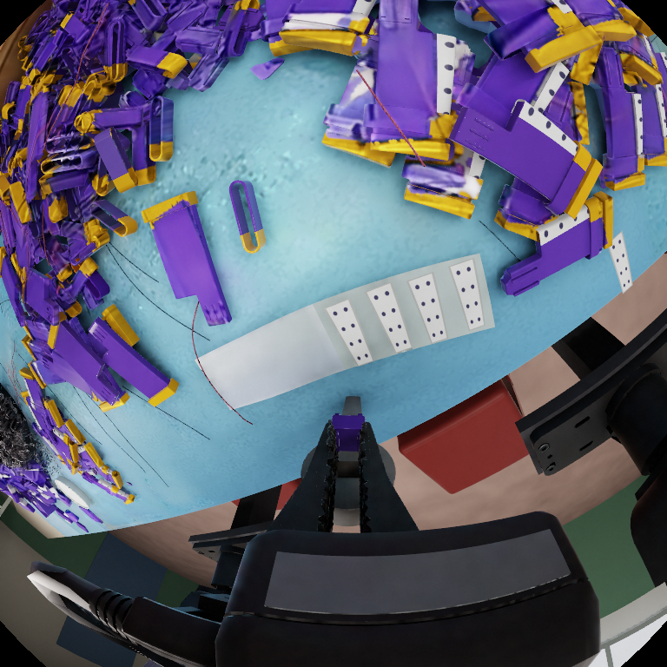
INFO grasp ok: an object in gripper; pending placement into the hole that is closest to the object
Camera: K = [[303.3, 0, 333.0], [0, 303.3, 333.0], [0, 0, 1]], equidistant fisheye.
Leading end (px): (348, 445)
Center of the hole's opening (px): (348, 469)
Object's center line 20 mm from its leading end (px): (348, 426)
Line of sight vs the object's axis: 25°
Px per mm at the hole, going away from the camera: 1.5
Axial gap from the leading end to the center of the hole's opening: 20.8 mm
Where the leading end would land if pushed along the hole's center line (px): (349, 470)
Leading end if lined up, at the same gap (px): (347, 444)
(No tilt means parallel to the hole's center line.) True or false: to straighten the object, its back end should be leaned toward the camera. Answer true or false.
false
